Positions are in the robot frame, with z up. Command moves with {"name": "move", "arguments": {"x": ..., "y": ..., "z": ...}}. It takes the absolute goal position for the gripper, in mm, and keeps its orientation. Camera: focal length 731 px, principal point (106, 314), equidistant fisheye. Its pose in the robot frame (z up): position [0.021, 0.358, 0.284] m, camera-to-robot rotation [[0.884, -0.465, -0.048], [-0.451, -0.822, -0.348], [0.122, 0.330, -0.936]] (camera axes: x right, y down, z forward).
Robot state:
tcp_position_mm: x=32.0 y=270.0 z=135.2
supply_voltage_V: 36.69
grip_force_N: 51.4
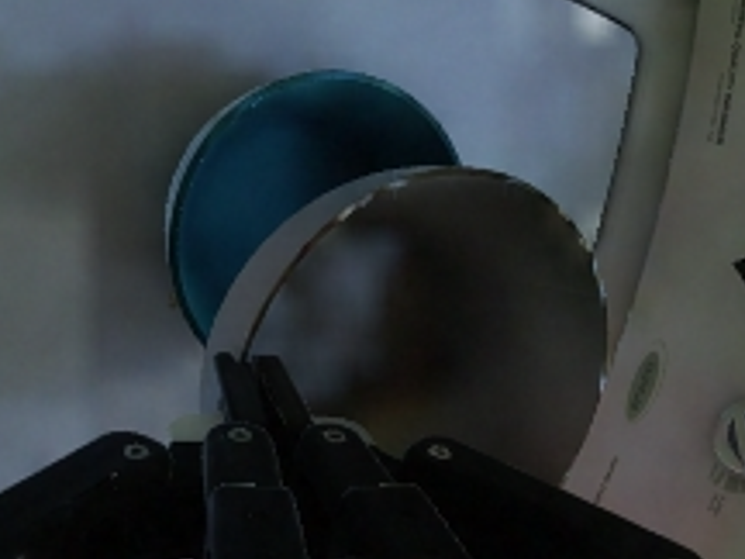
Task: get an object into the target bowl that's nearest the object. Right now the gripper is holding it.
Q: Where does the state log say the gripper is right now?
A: x=32.0 y=270.0 z=135.2

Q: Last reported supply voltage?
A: 36.69 V

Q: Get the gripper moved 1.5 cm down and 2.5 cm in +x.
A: {"name": "move", "arguments": {"x": 57.0, "y": 270.0, "z": 120.2}}
